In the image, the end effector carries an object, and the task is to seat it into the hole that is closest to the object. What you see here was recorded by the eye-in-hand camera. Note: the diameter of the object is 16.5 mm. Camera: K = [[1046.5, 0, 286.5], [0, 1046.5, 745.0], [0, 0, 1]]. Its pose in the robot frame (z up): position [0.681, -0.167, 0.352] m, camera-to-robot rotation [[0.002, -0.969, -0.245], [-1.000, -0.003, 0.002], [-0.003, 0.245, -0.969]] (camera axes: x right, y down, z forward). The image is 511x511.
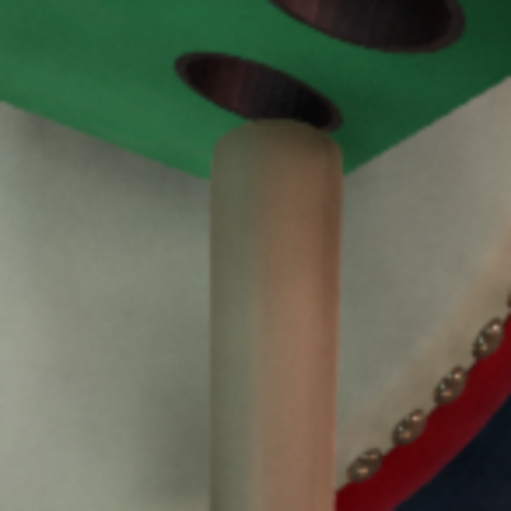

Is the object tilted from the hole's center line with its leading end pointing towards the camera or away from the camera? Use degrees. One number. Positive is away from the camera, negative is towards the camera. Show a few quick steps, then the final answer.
If it were straight, the object would be seen about 75° from end-on
It's seen about 72° from end-on
Its rear end leans 75 - 72 = 3° towards the camera, so its leading end points away from the camera
Answer: +3

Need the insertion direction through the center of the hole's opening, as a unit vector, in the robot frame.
[0.96, -0.27, 0.00]

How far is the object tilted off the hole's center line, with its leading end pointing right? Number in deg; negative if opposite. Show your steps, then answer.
Leading end at (277, 133)
30 mm back along its center line: (273, 388)
If it were straight, that would be at (214, 379)
The difference has a component of 58.6 px right
At about 7.74 px/mm, that's 58.6 / 7.74 = 7.6 mm
Its rear end leans asin(7.6 / 30) = 15° that way, so its leading end points left
Answer: -15

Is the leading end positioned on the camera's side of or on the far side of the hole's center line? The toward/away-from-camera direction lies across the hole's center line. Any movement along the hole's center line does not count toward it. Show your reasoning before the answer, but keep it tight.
Leading end at (277, 133), hole at (259, 95)
Gap along the axis ≈ 4.4 mm
Pushed straight in, it lands at (287, 95)
Its miss has a component of 9.9 px towards the camera
Scale that way ≈ 2.69 px/mm
Offset = 9.9 / 2.69 = 3.7 mm
Answer: camera's side

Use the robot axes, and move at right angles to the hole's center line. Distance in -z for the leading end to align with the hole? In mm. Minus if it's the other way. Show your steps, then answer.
Move right ≈ -3.3 mm, along [-0.27, -0.96, -0.10]
Move away from the camera ≈ 3.7 mm, along [0.03, 0.10, -0.99]
z: -3.3 × -0.1 + 3.7 × -0.99 = -3.3 mm
Answer: +3.3

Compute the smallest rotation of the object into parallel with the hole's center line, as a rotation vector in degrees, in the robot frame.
[-1, -2, -15]

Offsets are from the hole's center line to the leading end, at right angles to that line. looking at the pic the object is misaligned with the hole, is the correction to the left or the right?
to the left

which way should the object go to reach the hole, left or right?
left

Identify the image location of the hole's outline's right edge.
(331, 121)

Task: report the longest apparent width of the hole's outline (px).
156

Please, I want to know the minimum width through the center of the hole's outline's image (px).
50

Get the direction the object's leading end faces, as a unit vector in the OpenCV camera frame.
[0.02, -0.98, -0.21]
